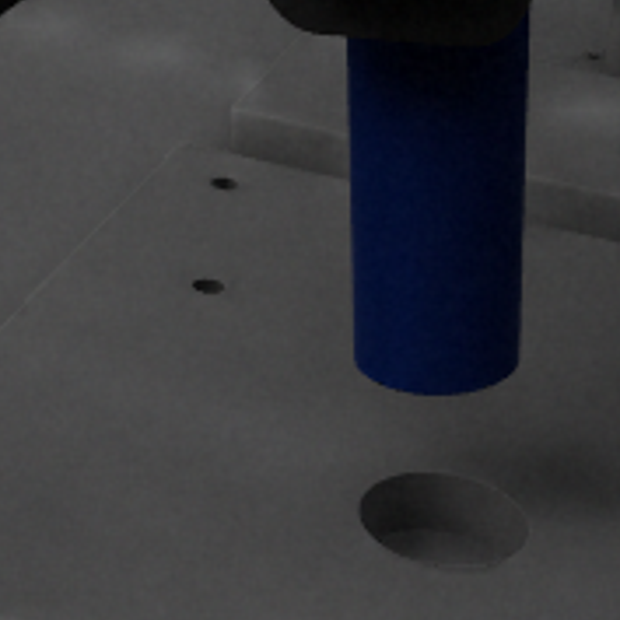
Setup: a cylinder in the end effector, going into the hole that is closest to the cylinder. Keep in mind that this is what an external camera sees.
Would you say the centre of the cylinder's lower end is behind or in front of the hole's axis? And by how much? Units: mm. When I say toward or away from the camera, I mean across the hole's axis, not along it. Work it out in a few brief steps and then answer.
Bottom at [436, 361], hole at [444, 517]
Gap along the axis ≈ 17.1 mm
Pushed straight in, it lands at [414, 508]
Its miss has a component of 4.1 px away from the viewer
Scale that way ≈ 5.31 px/mm
Offset = 4.1 / 5.31 = 0.8 mm
Final answer: 0.8 mm behind
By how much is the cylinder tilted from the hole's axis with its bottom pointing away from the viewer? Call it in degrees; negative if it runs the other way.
-2
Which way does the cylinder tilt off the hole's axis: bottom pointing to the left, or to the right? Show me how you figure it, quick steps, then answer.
Bottom at [436, 361]
30 mm back along its center line: [438, 52]
If it were straight, that would be at [483, 61]
The difference has a component of 46.3 px to the left
At about 11.4 px/mm, that's 46.3 / 11.4 = 4.1 mm
Its back end leans asin(4.1 / 30) = 8° that way, so its bottom points to the right
Final answer: Right
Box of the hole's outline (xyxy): [360, 472, 528, 566]
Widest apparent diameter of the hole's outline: 169 px
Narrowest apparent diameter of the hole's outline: 91 px
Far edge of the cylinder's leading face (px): [443, 326]
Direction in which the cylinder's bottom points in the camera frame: [-0.03, 0.85, 0.53]
